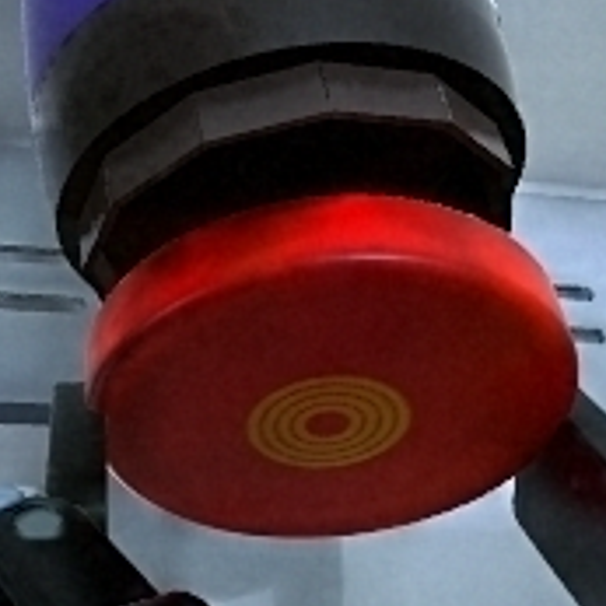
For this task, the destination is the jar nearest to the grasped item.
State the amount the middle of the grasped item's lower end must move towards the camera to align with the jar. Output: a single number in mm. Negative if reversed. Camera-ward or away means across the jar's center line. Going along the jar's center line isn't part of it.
13.7
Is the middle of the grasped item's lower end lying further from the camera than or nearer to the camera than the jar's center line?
Further
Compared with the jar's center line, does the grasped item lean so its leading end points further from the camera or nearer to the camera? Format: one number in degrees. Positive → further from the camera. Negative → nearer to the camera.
10
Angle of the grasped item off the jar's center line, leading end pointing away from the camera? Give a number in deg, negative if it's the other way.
10
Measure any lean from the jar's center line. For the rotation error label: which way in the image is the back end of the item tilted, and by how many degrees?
Left, 2°
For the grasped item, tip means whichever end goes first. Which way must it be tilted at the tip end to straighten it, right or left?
left
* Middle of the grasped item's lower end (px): [315, 357]
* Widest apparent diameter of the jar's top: 437 px
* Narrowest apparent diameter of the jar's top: 226 px
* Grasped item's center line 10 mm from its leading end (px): [326, 417]
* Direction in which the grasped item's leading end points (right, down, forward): [0.02, -0.70, 0.72]
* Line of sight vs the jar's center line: 58°
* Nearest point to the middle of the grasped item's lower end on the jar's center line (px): [310, 309]
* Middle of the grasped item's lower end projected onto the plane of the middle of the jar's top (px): [302, 302]
